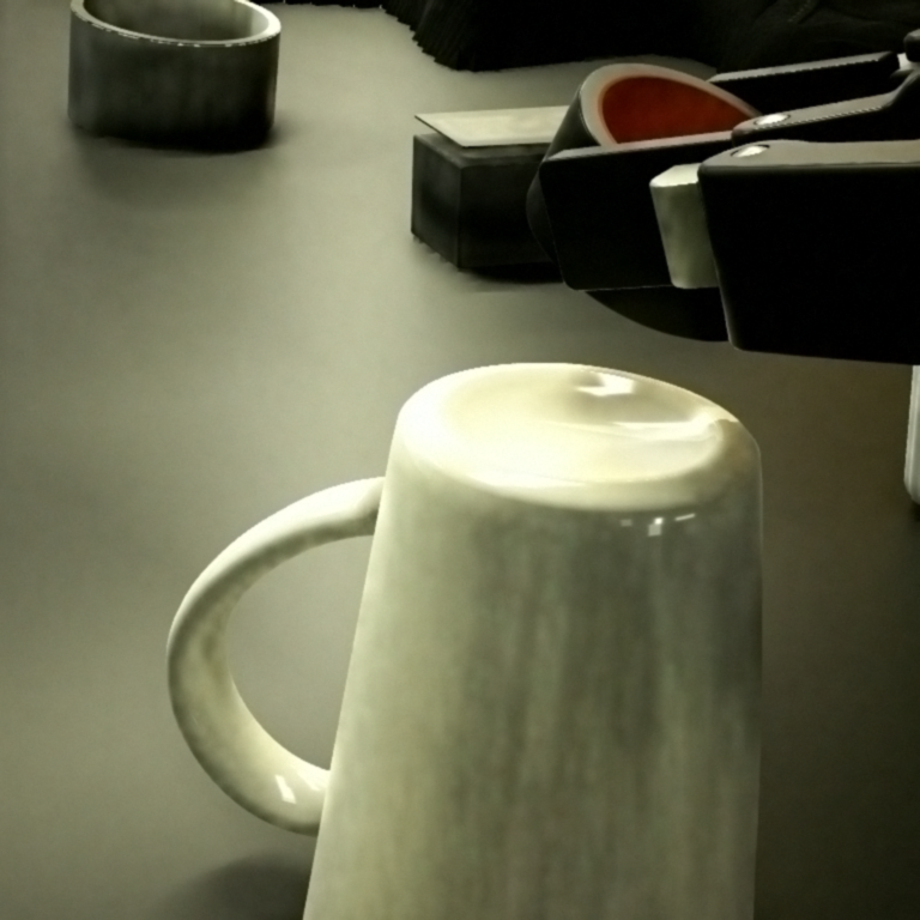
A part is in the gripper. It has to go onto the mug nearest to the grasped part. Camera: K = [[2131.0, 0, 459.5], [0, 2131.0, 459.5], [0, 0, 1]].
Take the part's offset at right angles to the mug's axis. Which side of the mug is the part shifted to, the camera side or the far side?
The far side, 27.5 mm.
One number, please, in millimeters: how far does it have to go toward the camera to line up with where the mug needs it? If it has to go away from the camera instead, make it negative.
+27.5 mm
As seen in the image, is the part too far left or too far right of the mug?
Too far right
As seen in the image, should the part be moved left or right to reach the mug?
Left
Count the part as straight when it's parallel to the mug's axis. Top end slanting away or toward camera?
toward
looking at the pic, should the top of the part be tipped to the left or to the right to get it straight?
left
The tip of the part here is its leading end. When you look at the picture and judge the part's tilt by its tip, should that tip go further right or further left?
The tip should go further right.
